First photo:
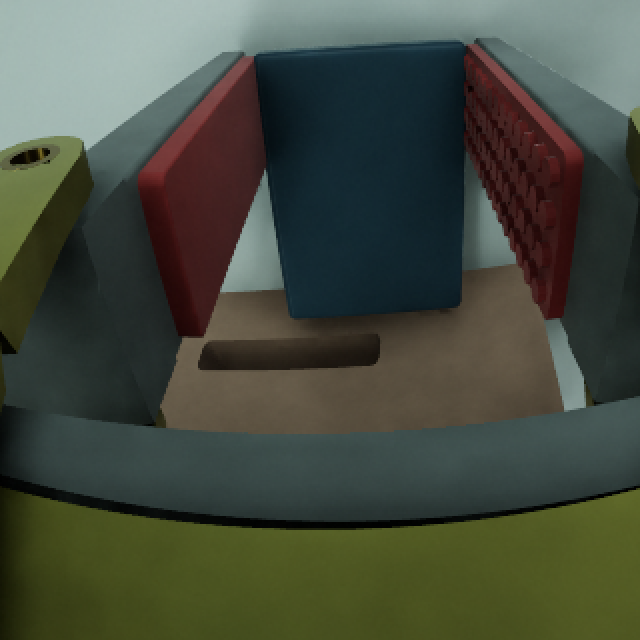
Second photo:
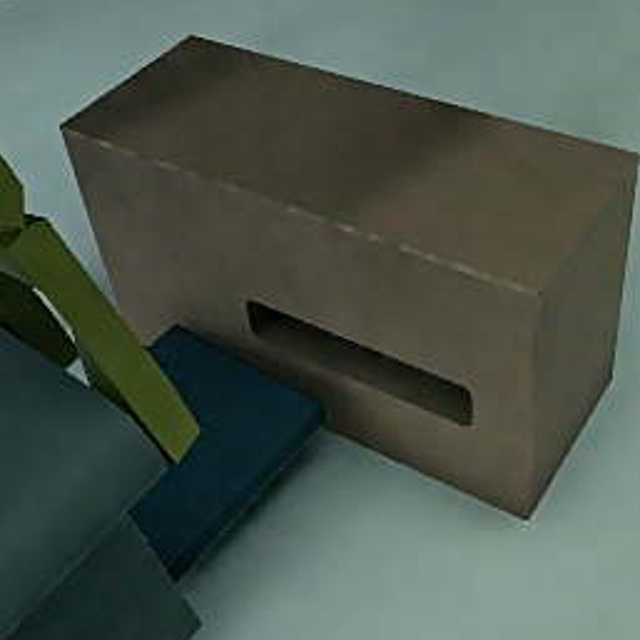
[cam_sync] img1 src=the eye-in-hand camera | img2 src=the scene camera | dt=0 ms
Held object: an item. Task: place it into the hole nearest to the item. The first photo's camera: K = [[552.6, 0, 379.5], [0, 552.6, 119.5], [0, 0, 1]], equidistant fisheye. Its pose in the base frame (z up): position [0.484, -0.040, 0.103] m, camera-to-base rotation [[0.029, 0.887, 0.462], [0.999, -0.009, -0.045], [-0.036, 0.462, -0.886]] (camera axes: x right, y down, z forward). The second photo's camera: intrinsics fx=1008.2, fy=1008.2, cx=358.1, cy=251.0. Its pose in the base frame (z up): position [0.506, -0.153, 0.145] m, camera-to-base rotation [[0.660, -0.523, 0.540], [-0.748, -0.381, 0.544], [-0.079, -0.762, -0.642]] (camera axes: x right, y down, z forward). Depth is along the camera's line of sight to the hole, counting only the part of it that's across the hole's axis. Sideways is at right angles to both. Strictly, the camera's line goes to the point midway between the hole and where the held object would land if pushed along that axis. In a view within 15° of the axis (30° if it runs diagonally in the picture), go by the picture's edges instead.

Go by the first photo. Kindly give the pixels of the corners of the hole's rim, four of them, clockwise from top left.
(205, 340), (380, 332), (379, 364), (195, 370)
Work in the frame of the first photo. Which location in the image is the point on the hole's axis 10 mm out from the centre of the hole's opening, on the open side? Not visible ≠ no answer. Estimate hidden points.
(272, 326)
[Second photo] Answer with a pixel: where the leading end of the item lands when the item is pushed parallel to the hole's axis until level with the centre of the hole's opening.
(259, 354)
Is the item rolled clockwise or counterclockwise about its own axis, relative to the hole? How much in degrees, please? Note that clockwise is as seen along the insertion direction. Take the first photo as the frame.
7 degrees counterclockwise
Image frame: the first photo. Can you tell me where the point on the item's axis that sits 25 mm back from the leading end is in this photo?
(369, 219)
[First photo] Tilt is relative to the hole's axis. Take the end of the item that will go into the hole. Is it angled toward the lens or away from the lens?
Toward the lens
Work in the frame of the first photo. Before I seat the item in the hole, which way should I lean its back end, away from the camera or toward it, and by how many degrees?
Toward the camera, by 4 degrees.
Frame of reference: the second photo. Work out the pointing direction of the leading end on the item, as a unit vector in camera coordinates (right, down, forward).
[0.63, -0.62, 0.46]
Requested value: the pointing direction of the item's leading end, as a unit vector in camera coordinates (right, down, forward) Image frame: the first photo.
[0.05, 0.94, 0.34]
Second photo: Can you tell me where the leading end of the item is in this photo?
(249, 365)
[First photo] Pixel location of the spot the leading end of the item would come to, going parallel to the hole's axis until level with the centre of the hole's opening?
(377, 319)
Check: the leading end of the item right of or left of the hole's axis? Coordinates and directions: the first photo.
right
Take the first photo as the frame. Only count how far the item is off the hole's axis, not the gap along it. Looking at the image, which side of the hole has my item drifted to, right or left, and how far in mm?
Right, 23.3 mm
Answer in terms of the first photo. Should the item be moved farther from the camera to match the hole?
No
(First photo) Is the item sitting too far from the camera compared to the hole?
Yes
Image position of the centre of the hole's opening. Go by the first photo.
(285, 353)
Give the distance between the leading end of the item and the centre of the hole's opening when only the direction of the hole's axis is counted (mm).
3.2
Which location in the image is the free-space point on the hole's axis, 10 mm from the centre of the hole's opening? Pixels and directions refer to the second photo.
(320, 400)
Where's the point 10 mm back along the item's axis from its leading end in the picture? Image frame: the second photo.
(210, 404)
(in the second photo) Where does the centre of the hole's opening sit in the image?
(353, 361)
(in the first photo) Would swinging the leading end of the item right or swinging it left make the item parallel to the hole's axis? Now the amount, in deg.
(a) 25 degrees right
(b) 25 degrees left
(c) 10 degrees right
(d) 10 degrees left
c
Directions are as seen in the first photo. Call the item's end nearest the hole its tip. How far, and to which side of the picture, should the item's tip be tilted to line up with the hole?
10° to the right
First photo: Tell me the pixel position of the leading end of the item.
(375, 310)
